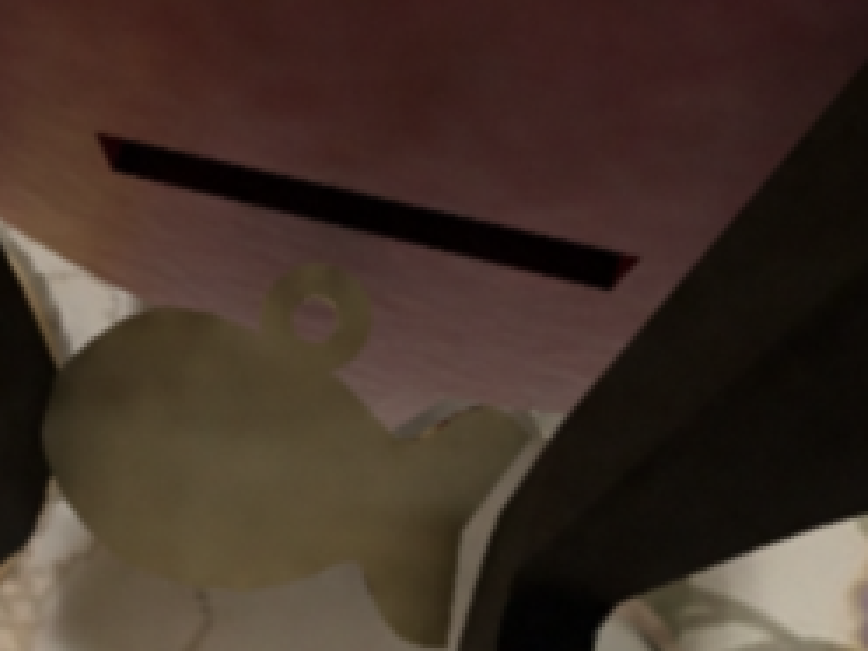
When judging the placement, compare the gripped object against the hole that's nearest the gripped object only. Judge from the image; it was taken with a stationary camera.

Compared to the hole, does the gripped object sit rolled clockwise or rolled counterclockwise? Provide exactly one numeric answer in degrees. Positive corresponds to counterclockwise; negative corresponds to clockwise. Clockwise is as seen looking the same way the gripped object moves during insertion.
-9
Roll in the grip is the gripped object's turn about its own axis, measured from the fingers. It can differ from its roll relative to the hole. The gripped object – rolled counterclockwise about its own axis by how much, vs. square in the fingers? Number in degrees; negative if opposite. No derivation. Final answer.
-10
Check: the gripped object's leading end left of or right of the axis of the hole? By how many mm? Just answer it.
Right, 0.6 mm
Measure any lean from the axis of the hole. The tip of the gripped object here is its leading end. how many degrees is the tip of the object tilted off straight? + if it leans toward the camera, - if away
+14°
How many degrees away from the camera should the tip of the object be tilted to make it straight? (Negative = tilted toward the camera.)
14°
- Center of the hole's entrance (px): (344, 208)
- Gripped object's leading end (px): (331, 266)
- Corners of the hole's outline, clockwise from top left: (94, 131), (642, 257), (610, 291), (112, 171)
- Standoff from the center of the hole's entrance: 5.4 mm
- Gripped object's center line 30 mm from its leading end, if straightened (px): (216, 603)
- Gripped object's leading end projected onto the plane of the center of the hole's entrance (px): (351, 209)
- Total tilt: 14°
